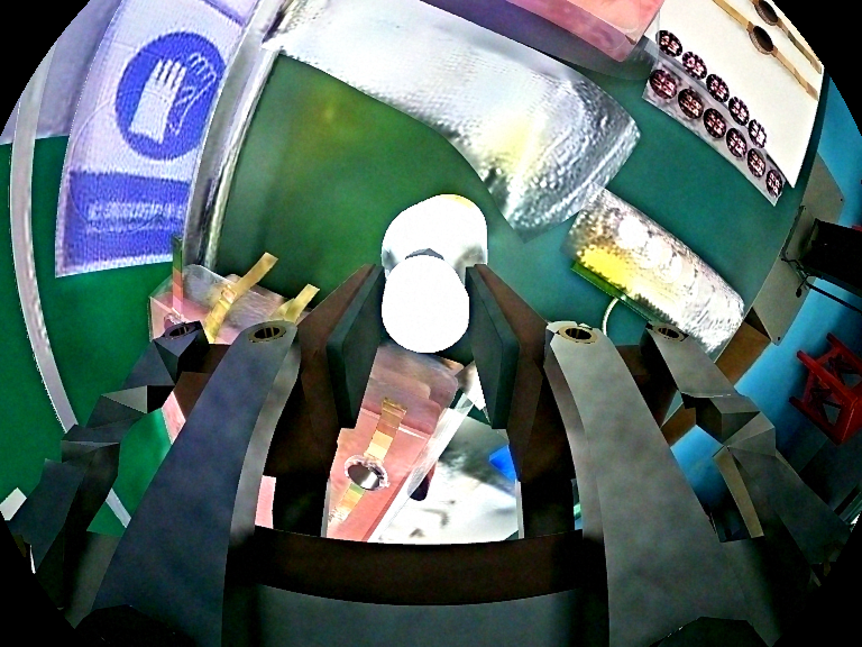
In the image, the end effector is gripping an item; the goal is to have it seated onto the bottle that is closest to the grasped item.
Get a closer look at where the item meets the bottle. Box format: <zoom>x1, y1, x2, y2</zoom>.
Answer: <zoom>320, 190, 530, 400</zoom>
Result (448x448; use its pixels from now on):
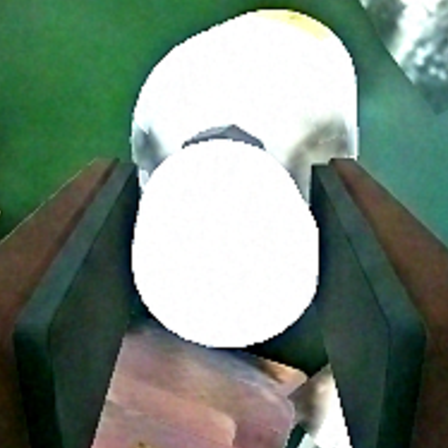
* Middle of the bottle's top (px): [213, 179]
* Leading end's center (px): [221, 221]
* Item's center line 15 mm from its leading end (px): [221, 252]
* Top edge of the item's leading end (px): [220, 139]
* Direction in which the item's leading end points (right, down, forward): [-0.02, -0.39, 0.92]
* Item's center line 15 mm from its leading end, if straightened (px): [197, 250]
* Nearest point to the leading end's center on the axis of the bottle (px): [139, 248]
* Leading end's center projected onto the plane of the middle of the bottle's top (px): [273, 159]

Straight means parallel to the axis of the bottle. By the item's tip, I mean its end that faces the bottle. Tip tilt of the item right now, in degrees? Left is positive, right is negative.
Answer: +14°

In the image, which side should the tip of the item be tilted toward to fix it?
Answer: Right

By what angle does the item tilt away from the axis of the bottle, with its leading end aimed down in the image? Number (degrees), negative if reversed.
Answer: 0

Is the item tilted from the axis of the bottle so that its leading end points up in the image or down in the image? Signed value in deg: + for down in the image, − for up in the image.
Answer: 0

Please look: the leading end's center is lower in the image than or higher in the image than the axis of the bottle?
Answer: Higher

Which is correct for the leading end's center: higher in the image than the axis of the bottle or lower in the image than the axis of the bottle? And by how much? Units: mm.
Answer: Higher, 5.9 mm
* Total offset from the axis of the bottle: 16.0 mm
